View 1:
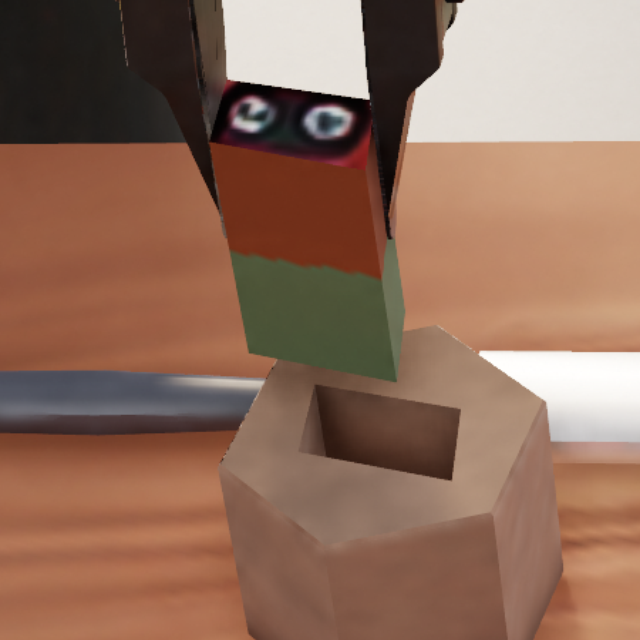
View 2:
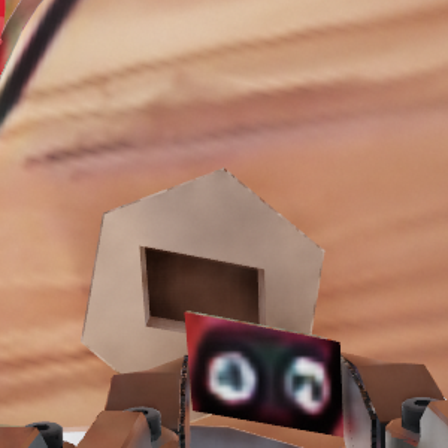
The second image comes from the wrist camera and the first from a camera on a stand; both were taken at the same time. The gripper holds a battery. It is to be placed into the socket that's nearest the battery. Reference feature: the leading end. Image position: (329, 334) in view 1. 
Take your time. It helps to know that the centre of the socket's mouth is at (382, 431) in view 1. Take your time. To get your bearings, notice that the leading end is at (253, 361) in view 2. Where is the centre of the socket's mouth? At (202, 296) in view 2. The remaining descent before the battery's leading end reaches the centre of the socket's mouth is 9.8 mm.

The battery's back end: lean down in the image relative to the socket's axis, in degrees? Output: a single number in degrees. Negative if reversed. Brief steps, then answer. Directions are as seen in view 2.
Leading end at (253, 361)
30 mm back along its center line: (259, 370)
If it were straight, that would be at (261, 380)
The difference has a component of 10.6 px up in the image
At about 5.6 px/mm, that's 10.6 / 5.6 = 1.9 mm
Its back end leans asin(1.9 / 30) = 4° that way, so its leading end points down in the image
Final answer: -4

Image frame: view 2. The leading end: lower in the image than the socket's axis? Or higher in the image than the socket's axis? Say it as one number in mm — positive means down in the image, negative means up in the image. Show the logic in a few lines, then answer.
Leading end at (253, 361), socket at (202, 296)
Gap along the axis ≈ 9.8 mm
Pushed straight in, it lands at (251, 356)
Its miss has a component of 60.0 px down in the image
Scale that way ≈ 4.75 px/mm
Offset = 60.0 / 4.75 = 12.6 mm
Final answer: 12.6
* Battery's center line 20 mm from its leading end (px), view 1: (315, 248)
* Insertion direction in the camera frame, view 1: [0.11, 0.73, 0.67]
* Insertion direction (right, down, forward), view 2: [0.02, 0.07, 1.00]
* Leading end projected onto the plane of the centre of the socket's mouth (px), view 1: (336, 377)

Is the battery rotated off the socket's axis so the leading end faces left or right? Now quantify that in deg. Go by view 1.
0 deg

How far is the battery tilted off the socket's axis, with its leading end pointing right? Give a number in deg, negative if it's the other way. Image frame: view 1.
0
